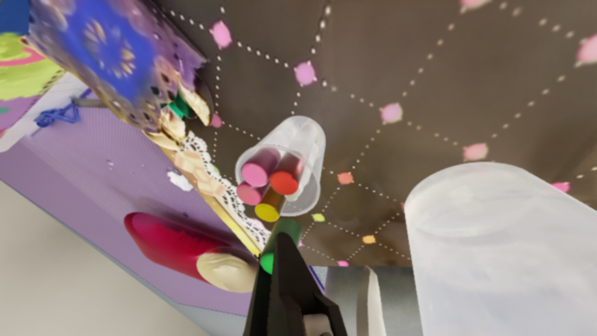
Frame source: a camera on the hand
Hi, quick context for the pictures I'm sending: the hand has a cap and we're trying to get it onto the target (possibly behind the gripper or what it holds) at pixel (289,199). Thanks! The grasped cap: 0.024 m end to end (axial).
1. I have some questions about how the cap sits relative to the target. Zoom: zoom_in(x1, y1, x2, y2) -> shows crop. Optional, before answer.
zoom_in(230, 170, 330, 270)
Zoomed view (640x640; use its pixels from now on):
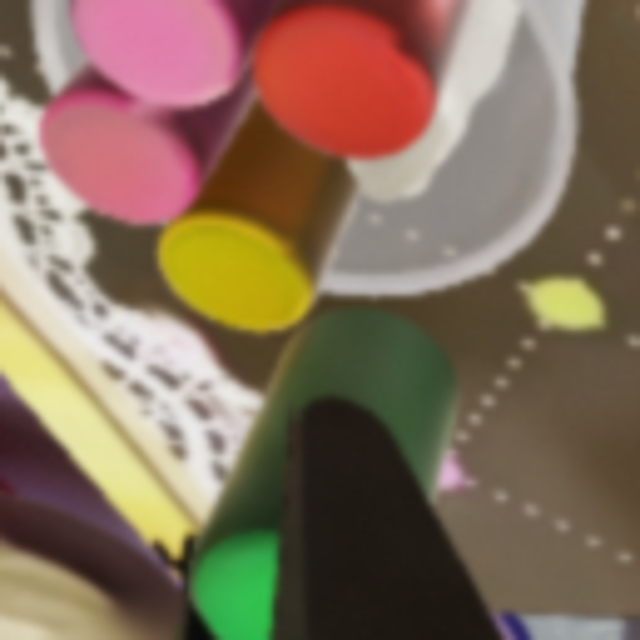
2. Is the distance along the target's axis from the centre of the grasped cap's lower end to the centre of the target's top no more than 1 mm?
no
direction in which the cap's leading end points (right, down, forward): [0.19, -0.37, 0.91]
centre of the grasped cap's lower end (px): (370, 383)
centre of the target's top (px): (378, 190)
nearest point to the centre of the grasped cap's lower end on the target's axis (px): (328, 312)
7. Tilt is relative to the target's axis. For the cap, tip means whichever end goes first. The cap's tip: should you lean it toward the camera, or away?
toward
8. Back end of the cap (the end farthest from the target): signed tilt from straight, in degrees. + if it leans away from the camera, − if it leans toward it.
-12.3°
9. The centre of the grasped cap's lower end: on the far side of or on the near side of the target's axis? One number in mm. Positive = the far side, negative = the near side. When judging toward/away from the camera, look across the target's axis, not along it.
7
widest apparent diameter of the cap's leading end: 181 px
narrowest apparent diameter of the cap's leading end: 138 px
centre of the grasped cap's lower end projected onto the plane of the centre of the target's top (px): (413, 257)
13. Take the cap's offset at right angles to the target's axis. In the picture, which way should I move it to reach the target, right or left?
left
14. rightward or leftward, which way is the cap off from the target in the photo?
rightward
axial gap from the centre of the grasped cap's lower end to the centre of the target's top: 15 mm
